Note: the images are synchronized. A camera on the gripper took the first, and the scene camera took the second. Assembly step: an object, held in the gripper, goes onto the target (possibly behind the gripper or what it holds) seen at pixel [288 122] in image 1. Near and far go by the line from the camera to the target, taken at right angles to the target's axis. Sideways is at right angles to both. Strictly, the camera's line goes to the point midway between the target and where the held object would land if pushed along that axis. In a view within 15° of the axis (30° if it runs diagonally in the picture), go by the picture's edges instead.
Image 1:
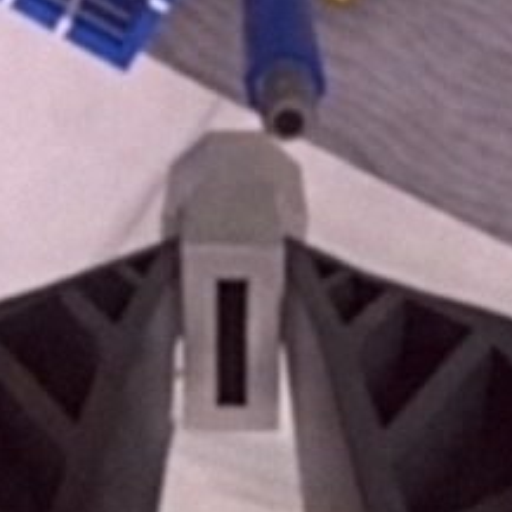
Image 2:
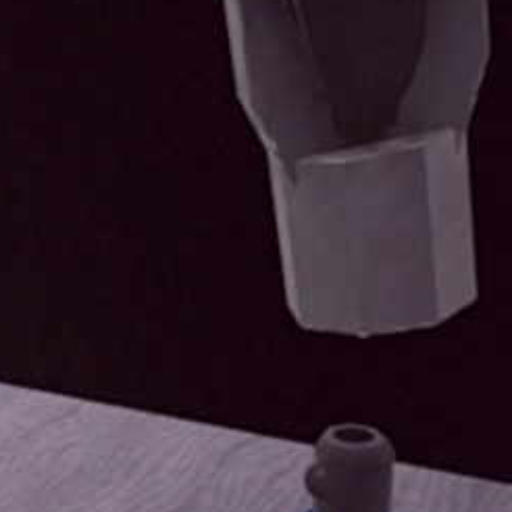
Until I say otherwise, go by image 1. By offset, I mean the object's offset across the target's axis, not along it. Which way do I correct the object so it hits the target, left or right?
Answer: right

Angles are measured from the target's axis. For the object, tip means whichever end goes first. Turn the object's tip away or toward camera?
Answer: toward

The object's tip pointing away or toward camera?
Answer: away

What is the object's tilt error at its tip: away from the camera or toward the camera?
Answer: The tip is off by 7° away from the camera.
